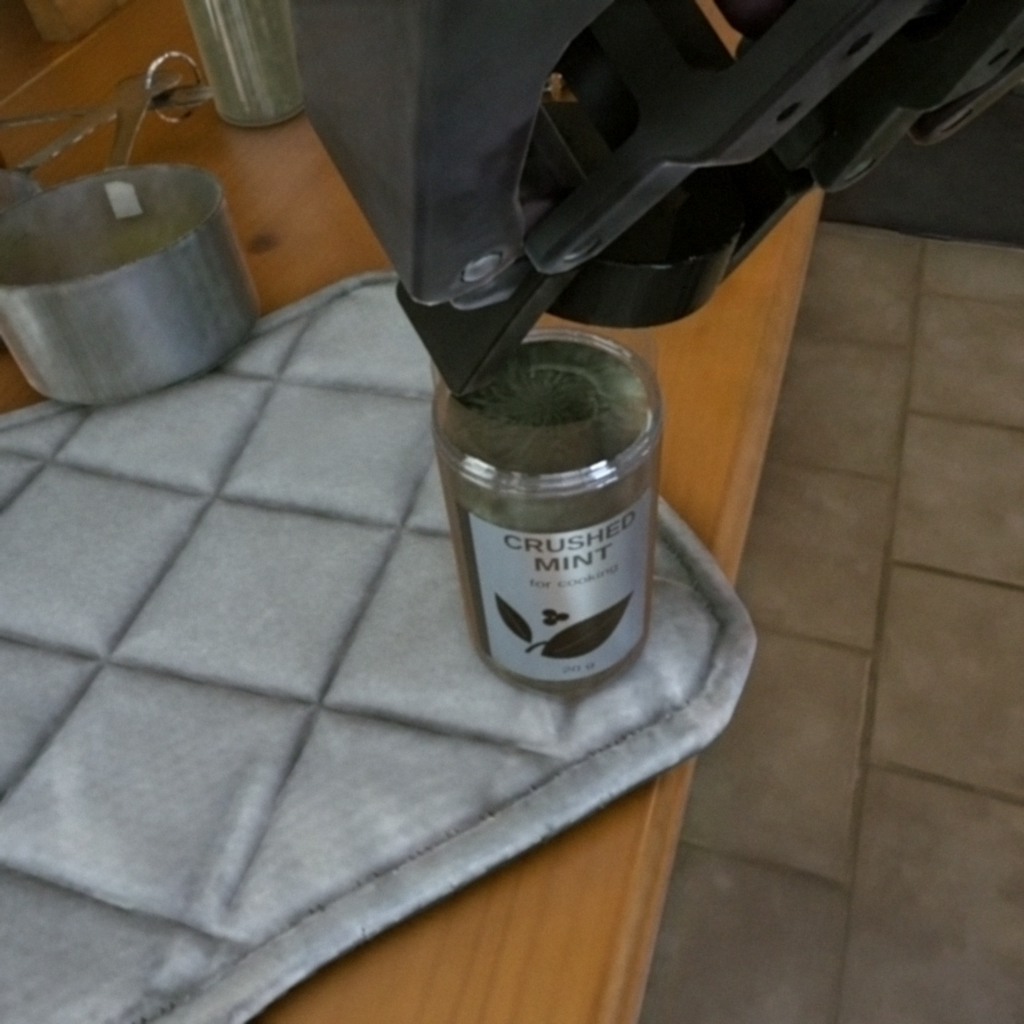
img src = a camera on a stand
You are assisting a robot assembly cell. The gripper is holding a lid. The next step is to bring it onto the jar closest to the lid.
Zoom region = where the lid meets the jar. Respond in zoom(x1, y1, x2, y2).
zoom(400, 50, 900, 550)
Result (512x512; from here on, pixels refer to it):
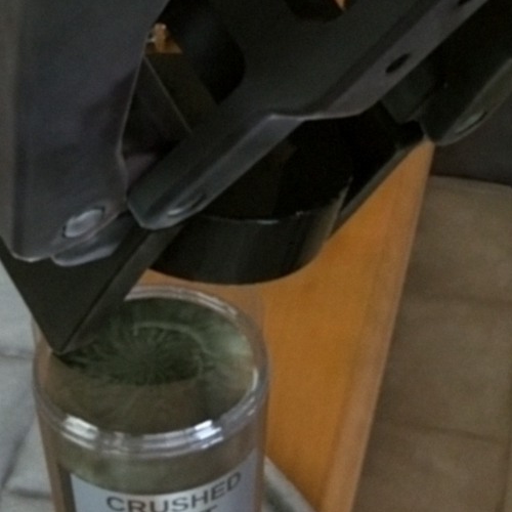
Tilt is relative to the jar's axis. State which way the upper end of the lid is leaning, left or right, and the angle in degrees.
Right, 14 degrees
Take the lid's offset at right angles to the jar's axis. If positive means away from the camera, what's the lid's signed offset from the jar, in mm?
+7.0 mm
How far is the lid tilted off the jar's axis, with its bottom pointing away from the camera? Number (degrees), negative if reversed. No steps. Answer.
+2
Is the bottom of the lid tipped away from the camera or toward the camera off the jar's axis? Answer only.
Away
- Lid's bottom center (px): [195, 194]
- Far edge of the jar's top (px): [145, 238]
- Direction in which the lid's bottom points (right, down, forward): [-0.17, 0.62, 0.77]
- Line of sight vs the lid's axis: 57°
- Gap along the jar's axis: 17.5 mm
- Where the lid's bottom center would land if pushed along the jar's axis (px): [196, 280]
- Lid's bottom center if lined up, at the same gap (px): [141, 222]
